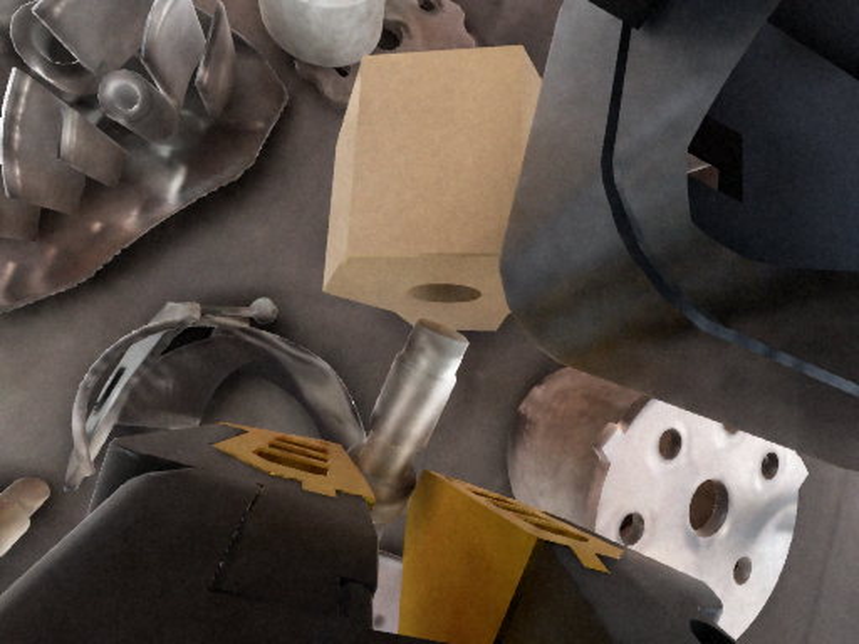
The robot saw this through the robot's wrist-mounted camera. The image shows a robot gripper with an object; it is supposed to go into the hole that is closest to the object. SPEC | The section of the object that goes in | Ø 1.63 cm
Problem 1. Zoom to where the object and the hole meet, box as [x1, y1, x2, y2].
[220, 180, 610, 570]
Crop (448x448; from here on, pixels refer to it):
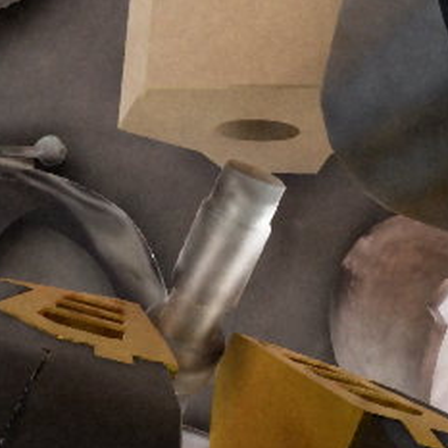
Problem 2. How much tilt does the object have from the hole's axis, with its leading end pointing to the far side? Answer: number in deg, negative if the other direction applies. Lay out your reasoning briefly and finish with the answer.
If it were straight, the object would be seen about 81° from end-on
It's seen about 99° from end-on
Its tail end leans 99 - 81 = 18° to the far side, so its leading end points to the near side
So: -18
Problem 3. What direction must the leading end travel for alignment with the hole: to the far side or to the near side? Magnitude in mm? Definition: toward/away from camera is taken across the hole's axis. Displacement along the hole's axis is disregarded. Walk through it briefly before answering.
Leading end at [256, 172], hole at [257, 131]
Gap along the axis ≈ 9.4 mm
Pushed straight in, it lands at [257, 129]
Its miss has a component of 2.1 px to the near side
Scale that way ≈ 1.14 px/mm
Offset = 2.1 / 1.14 = 1.8 mm
So: Far side, 1.8 mm
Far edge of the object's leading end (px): [260, 168]
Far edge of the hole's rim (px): [256, 141]
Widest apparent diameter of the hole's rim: 86 px
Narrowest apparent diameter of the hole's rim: 22 px
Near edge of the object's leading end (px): [252, 176]
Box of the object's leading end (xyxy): [226, 158, 286, 186]
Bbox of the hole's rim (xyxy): [214, 119, 300, 141]
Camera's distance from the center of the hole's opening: 9.7 cm
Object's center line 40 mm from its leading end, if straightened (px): [248, 372]
